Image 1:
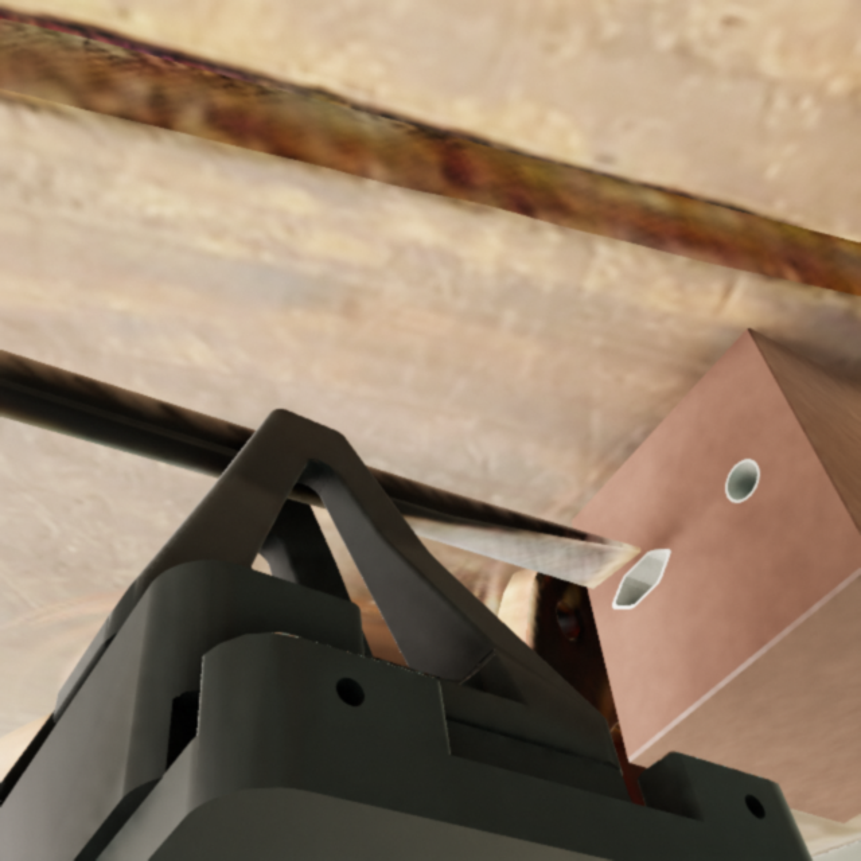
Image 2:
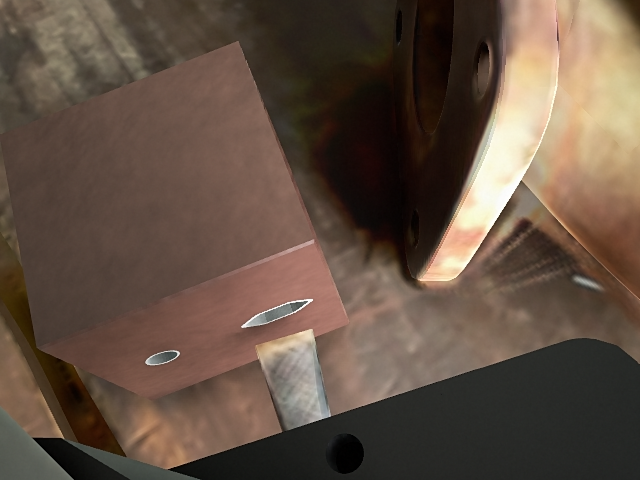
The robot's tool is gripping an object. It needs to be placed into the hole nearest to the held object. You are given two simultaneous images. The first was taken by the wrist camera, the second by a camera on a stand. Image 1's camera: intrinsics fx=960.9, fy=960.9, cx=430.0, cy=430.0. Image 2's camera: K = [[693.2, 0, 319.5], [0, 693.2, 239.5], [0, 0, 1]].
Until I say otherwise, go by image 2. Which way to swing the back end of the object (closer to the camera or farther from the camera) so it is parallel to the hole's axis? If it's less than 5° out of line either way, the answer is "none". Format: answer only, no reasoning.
Farther
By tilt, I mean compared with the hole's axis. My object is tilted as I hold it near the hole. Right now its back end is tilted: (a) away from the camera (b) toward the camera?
b
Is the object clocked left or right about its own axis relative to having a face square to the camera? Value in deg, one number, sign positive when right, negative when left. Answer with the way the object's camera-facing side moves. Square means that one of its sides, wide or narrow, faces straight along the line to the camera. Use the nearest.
-3
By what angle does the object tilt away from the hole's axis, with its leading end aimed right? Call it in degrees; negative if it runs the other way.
3
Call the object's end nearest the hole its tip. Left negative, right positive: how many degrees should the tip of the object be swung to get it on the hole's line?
-3°
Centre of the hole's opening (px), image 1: [640, 579]
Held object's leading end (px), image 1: [615, 568]
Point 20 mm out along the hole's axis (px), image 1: [568, 552]
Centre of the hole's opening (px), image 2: [277, 313]
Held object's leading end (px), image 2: [283, 337]
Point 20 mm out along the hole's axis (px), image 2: [299, 380]
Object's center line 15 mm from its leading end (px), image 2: [297, 388]
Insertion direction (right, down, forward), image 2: [-0.33, -0.85, 0.41]
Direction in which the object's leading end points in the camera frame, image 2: [-0.26, -0.81, 0.53]
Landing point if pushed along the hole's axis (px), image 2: [275, 313]
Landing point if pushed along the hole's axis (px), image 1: [641, 578]
